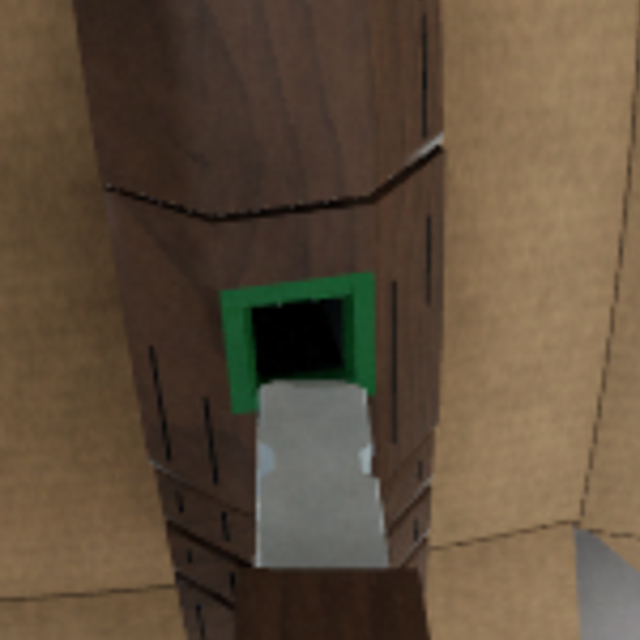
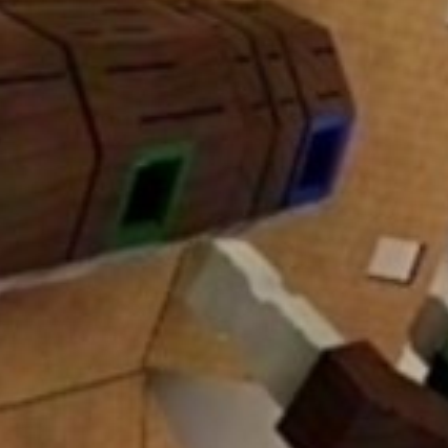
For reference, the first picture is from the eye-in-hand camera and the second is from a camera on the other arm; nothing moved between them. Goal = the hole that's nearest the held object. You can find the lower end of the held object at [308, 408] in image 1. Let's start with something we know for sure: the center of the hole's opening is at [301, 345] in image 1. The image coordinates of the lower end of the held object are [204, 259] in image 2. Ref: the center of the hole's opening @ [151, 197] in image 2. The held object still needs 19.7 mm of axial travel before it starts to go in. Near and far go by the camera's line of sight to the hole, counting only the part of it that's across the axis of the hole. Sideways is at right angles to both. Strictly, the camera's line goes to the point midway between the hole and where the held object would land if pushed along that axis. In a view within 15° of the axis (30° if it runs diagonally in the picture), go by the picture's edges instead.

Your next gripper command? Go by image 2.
Tilt the held object's back end 7 degrees toward the top of the picture and 3 degrees nearer to the camera, pivoting on its leading end. Turn it 6 degrees anticlockwise, as seen from its back end. Shift the held object 3.6 mm toward the top of the picture and 3.0 mm further from the camera. Then slide it straight in.
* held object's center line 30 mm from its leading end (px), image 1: [319, 598]
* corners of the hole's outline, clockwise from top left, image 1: [246, 309], [349, 296], [351, 379], [254, 392]
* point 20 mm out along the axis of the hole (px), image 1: [327, 434]
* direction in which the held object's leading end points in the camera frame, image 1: [0.01, -0.41, 0.91]
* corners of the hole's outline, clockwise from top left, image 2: [140, 165], [181, 158], [160, 227], [118, 235]
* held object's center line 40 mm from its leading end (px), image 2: [342, 406]
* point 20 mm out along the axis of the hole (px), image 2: [221, 247]
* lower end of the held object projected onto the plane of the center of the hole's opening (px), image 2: [135, 209]
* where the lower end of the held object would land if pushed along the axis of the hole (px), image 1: [284, 322]
